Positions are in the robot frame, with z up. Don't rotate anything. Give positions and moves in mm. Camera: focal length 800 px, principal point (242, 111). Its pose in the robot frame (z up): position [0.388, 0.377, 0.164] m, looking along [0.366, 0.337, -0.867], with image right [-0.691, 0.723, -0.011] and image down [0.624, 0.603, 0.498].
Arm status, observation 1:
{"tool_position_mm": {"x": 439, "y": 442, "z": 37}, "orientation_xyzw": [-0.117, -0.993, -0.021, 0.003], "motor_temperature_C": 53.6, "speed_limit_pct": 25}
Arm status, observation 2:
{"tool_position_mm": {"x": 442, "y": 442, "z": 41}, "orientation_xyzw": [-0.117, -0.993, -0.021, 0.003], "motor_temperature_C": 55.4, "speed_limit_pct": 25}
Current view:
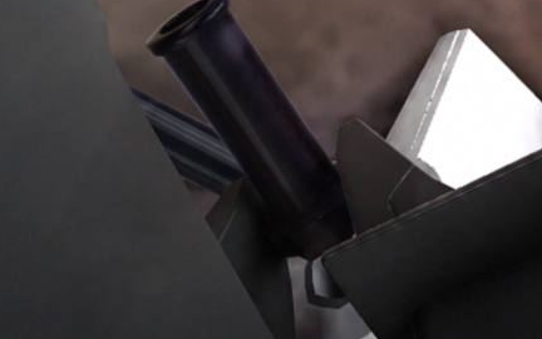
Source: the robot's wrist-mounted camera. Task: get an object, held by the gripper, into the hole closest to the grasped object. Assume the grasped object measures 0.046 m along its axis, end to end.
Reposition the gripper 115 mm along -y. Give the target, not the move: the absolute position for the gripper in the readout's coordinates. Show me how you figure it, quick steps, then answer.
Now at {"x": 442, "y": 442, "z": 41}
Move by {"x": 0, "y": -115, "z": 0}
x: 442 + 0 = 442
y: 442 - 115 = 327
z: 41 + 0 = 41
Answer: {"x": 442, "y": 327, "z": 41}
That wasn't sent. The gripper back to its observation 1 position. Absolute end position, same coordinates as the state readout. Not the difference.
{"x": 439, "y": 442, "z": 37}
